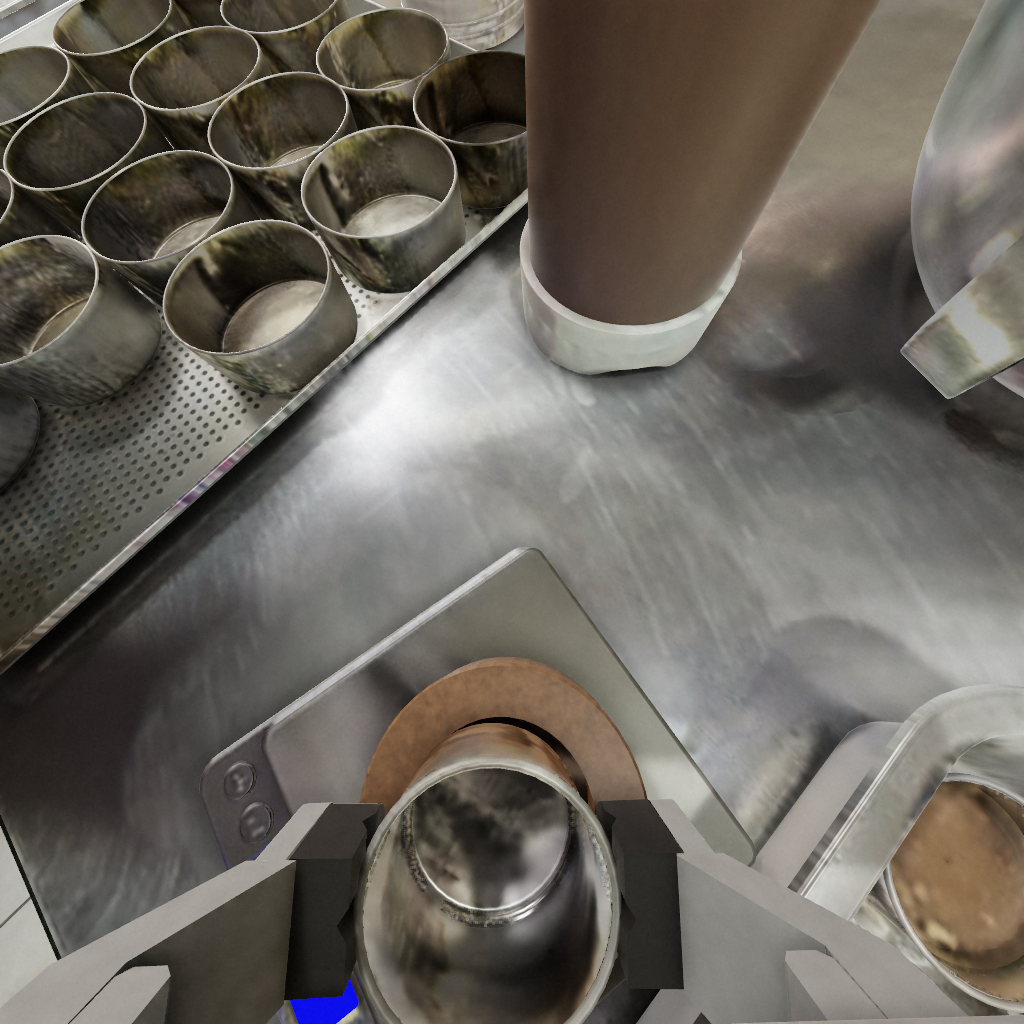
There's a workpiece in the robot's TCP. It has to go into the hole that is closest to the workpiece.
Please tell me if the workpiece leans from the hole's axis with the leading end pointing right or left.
Left
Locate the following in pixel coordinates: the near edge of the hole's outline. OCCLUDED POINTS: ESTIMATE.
(521, 719)
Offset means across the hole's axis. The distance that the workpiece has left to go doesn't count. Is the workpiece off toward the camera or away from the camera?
toward the camera
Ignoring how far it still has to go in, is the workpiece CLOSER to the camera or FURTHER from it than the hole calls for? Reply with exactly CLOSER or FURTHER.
CLOSER
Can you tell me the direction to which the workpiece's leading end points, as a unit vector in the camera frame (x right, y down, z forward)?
[-0.04, 0.18, 0.98]
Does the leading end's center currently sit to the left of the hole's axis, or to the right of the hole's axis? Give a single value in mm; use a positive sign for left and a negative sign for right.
2.5
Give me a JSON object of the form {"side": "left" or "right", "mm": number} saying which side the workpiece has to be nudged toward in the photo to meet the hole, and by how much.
{"side": "right", "mm": 2.5}
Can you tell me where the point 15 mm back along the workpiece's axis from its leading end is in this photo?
(489, 866)
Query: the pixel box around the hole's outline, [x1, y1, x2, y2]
[408, 717, 596, 942]
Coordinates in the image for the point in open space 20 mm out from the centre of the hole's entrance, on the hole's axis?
(491, 878)
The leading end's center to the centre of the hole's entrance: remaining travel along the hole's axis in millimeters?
3.4 mm
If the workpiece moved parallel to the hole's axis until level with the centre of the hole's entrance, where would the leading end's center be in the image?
(492, 808)
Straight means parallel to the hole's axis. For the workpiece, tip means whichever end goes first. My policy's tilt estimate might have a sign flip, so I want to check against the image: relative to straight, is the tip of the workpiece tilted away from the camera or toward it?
The tip is tilted toward the camera.
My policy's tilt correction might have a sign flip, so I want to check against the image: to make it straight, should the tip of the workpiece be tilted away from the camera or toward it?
The tip should be tilted away from the camera.
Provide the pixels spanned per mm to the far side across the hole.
5.2
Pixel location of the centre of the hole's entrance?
(501, 821)
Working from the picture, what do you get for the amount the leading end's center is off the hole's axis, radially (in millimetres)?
3.2
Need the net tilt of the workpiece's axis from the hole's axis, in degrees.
8
